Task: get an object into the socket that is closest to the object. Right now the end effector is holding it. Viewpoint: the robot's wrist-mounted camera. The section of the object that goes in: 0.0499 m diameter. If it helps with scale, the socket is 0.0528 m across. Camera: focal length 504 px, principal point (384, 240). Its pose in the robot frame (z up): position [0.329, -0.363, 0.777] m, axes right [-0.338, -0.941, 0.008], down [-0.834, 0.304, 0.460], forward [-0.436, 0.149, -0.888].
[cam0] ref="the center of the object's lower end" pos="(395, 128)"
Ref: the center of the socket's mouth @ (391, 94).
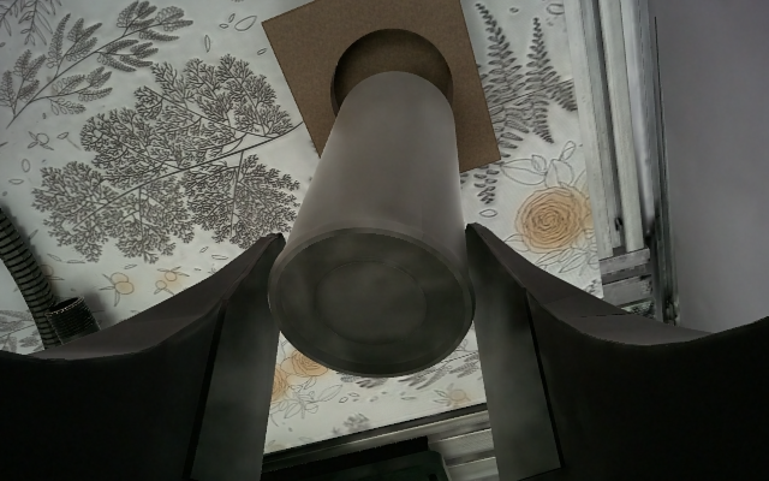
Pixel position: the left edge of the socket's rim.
(330, 95)

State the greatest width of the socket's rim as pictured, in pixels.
126

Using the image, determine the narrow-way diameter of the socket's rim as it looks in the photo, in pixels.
123

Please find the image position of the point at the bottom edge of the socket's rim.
(391, 154)

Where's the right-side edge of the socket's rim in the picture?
(453, 94)

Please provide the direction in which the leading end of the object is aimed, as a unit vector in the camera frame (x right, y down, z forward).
[0.08, -0.58, 0.81]

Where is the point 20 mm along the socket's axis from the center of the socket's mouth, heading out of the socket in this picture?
(393, 105)

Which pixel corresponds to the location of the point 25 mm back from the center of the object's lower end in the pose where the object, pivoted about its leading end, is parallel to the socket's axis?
(397, 145)

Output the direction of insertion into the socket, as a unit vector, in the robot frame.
[0.00, 0.00, -1.00]

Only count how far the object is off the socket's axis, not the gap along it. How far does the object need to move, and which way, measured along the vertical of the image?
12.8 mm toward the top

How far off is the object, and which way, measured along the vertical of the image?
12.8 mm toward the bottom

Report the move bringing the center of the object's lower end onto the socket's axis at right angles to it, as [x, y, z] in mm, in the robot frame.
[12.6, -2.8, 0.0]

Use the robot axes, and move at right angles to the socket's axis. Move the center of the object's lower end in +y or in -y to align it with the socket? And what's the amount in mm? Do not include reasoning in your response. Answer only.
2.8 mm -y

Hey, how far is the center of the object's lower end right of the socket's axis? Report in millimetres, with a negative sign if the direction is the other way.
1.6

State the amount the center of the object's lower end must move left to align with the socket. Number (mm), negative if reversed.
1.6

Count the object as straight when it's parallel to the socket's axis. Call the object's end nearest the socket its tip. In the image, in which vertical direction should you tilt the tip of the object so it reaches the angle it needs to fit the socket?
Down

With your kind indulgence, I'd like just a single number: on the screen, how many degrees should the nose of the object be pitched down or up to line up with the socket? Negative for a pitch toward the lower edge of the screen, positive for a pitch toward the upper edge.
-8.0°
